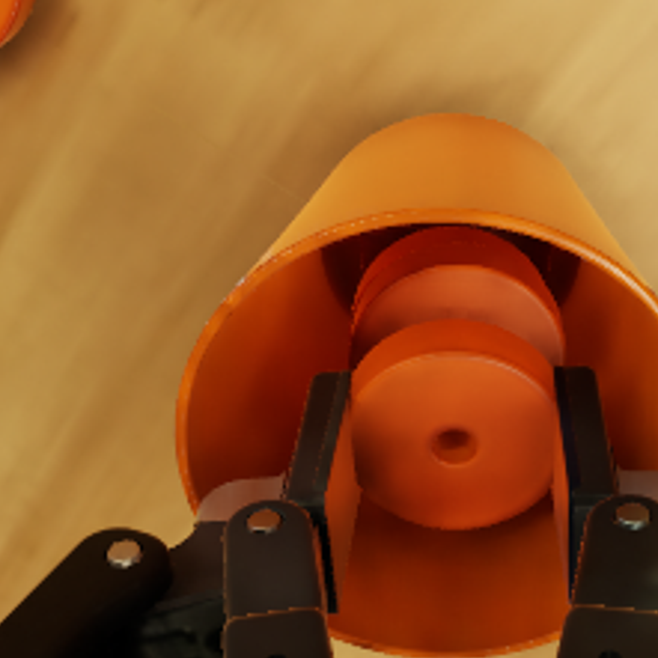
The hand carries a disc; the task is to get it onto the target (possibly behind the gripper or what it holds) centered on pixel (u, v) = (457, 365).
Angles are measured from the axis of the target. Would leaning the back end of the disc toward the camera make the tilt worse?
No
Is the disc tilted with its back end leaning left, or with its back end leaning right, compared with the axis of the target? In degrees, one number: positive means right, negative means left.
1
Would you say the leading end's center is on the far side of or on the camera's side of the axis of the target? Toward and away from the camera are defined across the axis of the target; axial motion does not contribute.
far side
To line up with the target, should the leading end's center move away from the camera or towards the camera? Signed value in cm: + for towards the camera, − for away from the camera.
0.67
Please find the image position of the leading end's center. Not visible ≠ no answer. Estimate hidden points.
(455, 409)
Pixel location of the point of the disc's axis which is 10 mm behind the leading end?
(455, 447)
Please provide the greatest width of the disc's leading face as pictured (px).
218 px
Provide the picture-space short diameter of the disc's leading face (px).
174 px
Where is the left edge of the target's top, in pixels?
(346, 363)
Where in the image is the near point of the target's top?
(458, 264)
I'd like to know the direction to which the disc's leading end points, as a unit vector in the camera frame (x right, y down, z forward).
[0.02, -0.62, 0.78]
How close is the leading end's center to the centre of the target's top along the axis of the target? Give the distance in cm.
0.33 cm
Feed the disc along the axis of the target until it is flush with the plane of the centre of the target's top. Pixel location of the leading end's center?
(455, 399)
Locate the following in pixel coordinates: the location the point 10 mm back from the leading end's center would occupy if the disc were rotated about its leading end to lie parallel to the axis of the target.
(454, 442)
